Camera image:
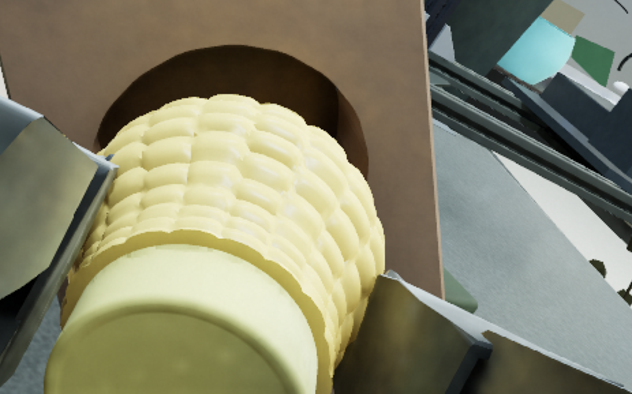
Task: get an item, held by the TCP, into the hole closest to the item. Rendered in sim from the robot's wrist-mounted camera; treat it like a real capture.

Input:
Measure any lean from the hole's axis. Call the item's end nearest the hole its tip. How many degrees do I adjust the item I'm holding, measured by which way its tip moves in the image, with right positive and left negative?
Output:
-13°

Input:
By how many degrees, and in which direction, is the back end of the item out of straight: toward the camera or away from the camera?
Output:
3°, toward the camera

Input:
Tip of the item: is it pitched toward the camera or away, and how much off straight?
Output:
Away, 3°

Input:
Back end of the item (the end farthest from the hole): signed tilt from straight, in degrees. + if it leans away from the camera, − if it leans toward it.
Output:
-3°

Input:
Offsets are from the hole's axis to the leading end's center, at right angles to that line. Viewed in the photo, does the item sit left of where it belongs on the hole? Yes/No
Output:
Yes
